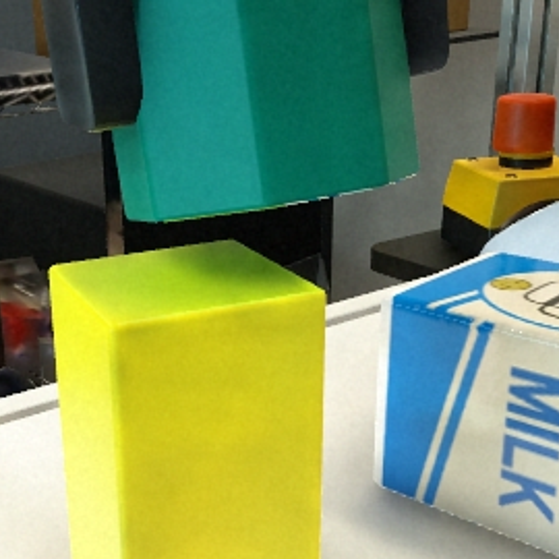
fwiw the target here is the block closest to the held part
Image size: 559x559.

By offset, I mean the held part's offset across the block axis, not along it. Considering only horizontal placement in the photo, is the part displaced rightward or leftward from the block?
It's displaced rightward.

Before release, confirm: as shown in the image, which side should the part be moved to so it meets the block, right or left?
Left

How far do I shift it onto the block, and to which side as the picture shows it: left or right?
12.6 mm to the left

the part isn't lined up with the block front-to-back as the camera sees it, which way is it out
back, away from the camera

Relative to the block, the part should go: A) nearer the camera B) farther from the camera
A

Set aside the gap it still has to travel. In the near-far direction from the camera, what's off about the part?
It's too far from the camera.

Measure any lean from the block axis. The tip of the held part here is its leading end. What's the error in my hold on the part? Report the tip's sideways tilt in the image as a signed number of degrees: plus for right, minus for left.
7.5°

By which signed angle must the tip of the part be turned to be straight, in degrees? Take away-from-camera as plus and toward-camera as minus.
+10.1°
